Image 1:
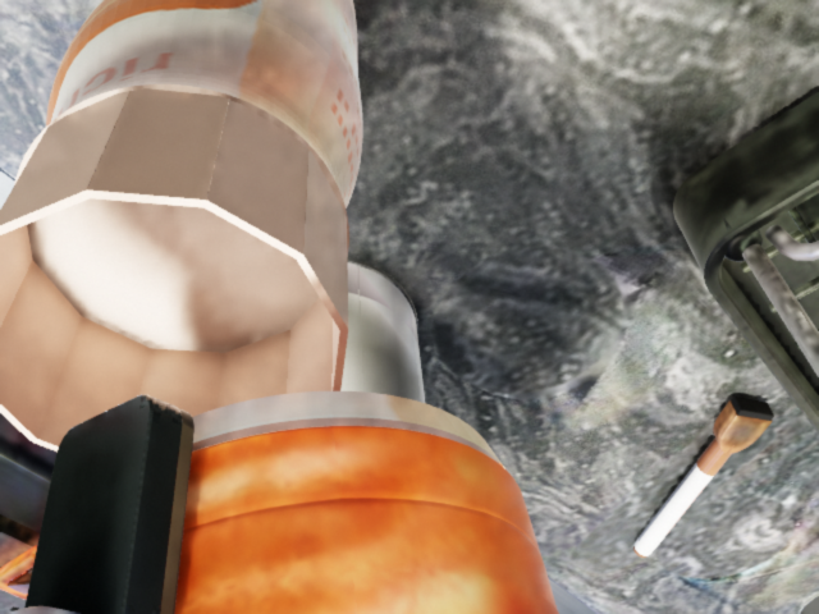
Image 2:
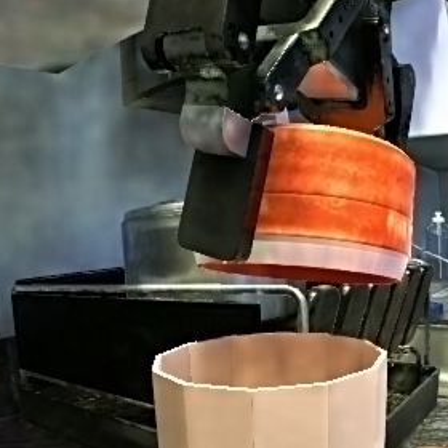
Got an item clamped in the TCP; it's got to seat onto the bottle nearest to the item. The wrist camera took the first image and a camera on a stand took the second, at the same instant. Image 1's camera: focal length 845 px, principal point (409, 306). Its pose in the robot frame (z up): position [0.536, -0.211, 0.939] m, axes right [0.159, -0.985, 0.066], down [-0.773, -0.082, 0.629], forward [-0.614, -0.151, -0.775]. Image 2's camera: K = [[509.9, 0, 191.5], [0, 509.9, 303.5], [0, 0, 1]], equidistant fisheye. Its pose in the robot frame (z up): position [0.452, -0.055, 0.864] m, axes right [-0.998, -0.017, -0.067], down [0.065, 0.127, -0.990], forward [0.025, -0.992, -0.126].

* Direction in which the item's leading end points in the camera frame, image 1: [-0.16, -0.74, 0.65]
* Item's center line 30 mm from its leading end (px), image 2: (304, 183)
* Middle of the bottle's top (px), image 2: (269, 355)
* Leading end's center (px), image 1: (302, 509)
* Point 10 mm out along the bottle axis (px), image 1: (145, 398)
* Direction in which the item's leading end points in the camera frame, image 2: [-0.08, 1.00, 0.01]

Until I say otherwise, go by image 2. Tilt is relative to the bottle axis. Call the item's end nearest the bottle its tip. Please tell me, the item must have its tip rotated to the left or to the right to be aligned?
To the right.

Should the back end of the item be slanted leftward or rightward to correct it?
It should be slanted leftward.

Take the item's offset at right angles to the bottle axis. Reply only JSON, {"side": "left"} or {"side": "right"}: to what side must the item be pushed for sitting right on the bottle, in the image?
{"side": "left"}

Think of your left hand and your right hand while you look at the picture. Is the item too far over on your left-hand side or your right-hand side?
It's too far over on the right-hand side.
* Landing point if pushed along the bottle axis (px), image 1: (305, 423)
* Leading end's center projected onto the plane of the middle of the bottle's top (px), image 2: (301, 333)
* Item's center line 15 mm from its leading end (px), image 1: (310, 597)

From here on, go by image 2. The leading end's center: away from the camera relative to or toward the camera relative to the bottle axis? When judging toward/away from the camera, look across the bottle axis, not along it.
Away
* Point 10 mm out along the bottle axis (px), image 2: (267, 319)
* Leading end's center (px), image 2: (298, 274)
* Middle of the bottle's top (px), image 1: (156, 356)

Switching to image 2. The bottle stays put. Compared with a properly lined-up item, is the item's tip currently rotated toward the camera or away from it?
The tip is rotated 8° toward the camera.

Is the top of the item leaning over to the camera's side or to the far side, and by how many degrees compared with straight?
To the far side, 8 degrees.
